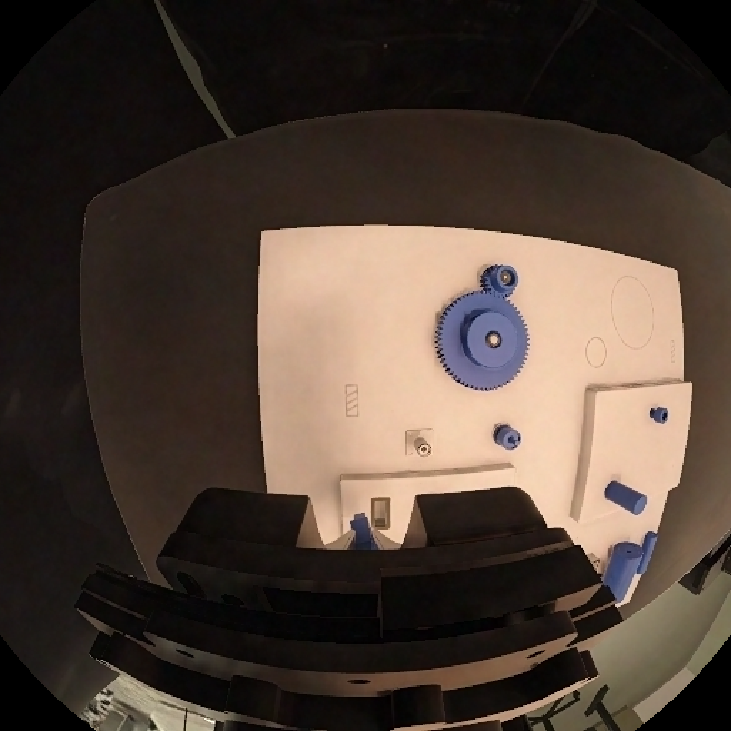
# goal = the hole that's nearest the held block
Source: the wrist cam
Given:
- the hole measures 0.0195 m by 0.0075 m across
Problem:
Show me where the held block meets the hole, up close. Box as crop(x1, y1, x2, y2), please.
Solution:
crop(300, 470, 450, 620)
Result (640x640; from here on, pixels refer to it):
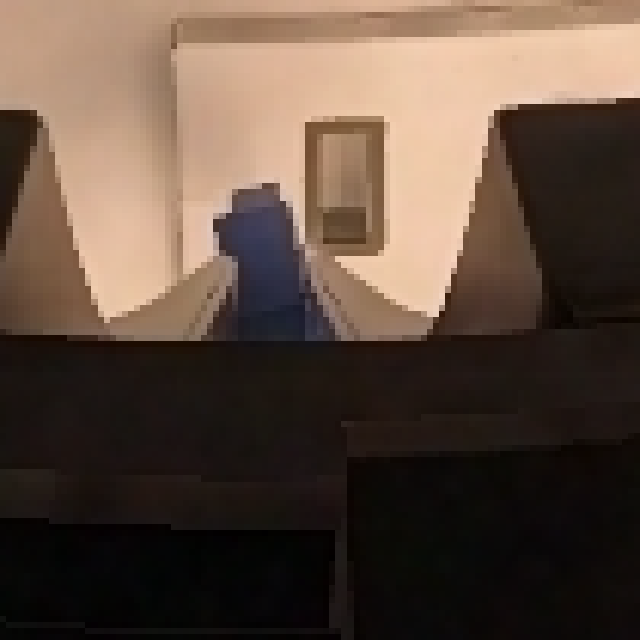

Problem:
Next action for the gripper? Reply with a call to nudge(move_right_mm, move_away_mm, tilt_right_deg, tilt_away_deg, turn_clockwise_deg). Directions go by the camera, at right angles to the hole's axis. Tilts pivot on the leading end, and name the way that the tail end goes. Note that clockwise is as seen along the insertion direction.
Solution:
nudge(10.8, 6.6, -1, 4, 13)

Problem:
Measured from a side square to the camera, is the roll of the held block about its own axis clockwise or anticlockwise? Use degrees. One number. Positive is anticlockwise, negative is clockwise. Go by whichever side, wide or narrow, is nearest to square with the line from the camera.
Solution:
+13

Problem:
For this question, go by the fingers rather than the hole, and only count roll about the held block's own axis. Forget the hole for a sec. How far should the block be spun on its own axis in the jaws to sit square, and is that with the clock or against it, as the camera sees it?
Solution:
14 degrees with the clock
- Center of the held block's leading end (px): (271, 245)
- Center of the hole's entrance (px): (345, 189)
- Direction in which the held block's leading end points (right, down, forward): [-0.02, 0.04, 1.00]
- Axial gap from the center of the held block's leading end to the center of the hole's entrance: 0.0263 m
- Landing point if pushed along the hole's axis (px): (269, 156)
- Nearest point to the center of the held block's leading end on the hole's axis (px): (356, 280)
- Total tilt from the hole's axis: 4°
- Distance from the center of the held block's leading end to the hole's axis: 0.0127 m
